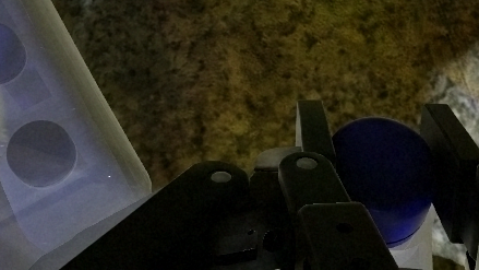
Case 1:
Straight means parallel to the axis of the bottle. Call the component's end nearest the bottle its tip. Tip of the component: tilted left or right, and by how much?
Right by 6°
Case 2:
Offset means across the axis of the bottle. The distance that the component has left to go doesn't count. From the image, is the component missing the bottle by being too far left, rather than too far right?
Yes
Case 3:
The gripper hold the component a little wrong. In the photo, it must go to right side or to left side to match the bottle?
Right side
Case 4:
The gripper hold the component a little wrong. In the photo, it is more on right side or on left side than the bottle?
Left side
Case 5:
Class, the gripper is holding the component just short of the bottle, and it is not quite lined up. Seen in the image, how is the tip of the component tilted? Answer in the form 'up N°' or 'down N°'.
down 13°
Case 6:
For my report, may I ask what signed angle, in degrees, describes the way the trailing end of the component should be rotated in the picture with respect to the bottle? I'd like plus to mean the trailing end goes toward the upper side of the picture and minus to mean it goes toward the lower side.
-13°
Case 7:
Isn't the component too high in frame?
Yes
